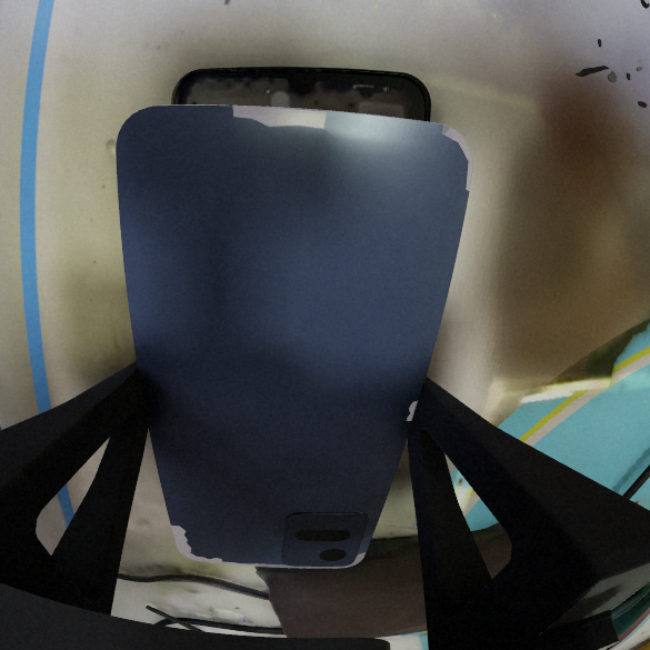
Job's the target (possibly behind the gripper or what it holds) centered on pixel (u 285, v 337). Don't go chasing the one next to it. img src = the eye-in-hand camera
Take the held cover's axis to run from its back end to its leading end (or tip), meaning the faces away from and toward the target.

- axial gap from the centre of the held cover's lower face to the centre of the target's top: 29.9 mm

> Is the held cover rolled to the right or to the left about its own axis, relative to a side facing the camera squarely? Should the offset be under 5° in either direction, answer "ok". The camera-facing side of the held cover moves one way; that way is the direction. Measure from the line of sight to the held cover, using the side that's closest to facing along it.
ok
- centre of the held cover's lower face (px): [278, 424]

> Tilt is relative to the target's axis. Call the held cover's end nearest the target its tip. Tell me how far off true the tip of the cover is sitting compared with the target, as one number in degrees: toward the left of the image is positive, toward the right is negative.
10°

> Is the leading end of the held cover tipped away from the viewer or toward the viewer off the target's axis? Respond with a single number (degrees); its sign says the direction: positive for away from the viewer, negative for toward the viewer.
-9
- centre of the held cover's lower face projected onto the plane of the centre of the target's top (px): [292, 375]

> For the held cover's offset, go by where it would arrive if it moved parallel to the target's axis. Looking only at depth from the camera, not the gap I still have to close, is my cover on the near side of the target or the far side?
It's on the far side.

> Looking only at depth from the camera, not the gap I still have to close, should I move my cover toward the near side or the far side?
Toward the near side.

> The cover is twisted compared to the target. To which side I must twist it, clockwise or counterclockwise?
Counterclockwise

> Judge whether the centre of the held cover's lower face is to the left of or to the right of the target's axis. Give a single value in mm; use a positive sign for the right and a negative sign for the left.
6.2

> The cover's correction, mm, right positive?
-6.2 mm
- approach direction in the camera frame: [0.13, -0.25, 0.96]
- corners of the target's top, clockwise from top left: [170, 69], [433, 74], [374, 533], [184, 509]
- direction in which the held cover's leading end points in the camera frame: [0.00, -0.44, 0.90]
